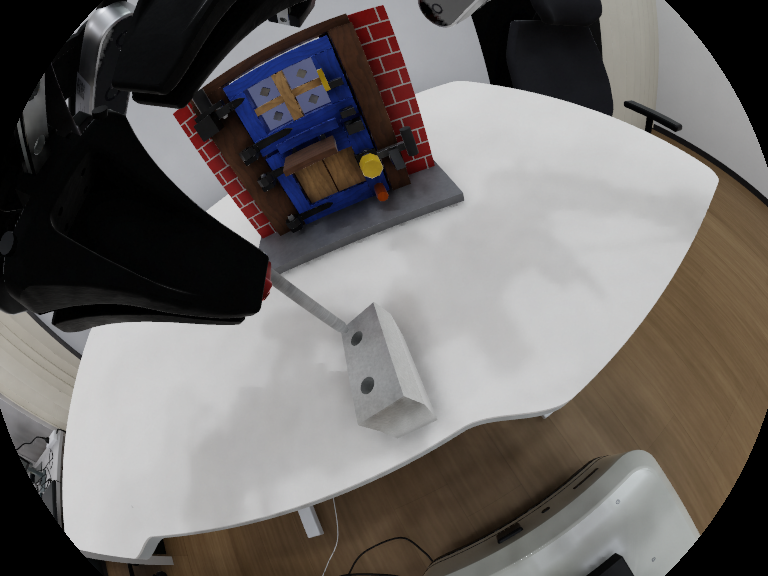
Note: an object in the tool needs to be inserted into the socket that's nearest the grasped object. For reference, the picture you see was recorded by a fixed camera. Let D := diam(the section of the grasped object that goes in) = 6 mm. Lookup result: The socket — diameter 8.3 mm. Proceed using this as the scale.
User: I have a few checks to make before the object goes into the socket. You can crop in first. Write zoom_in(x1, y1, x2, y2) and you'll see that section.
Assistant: zoom_in(300, 270, 400, 370)
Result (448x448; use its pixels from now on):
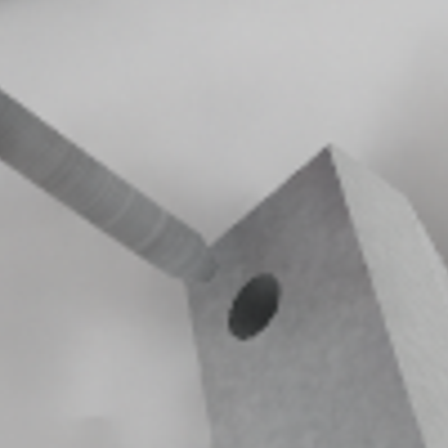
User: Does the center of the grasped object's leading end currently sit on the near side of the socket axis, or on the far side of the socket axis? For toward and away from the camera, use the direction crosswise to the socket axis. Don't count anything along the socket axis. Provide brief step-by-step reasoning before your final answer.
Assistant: Leading end at [210, 273], socket at [254, 306]
Gap along the axis ≈ 6.1 mm
Pushed straight in, it lands at [248, 296]
Its miss has a component of 9.8 px to the far side
Scale that way ≈ 5.03 px/mm
Offset = 9.8 / 5.03 = 1.9 mm
Answer: far side
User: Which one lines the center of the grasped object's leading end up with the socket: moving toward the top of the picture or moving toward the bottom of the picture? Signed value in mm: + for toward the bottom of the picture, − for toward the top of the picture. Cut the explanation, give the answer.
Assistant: +0.7
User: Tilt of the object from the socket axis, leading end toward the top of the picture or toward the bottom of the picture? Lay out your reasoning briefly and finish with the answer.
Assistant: Leading end at [210, 273]
20 mm back along its center line: [74, 178]
If it were straight, that would be at [73, 189]
The difference has a component of 10.1 px toward the top of the picture
At about 9.48 px/mm, that's 10.1 / 9.48 = 1.1 mm
Its tail end leans asin(1.1 / 20) = 3° that way, so its leading end points toward the bottom of the picture
Answer: down
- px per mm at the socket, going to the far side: 5.1
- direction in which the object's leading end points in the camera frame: [0.66, 0.57, 0.49]
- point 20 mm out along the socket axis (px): [121, 227]
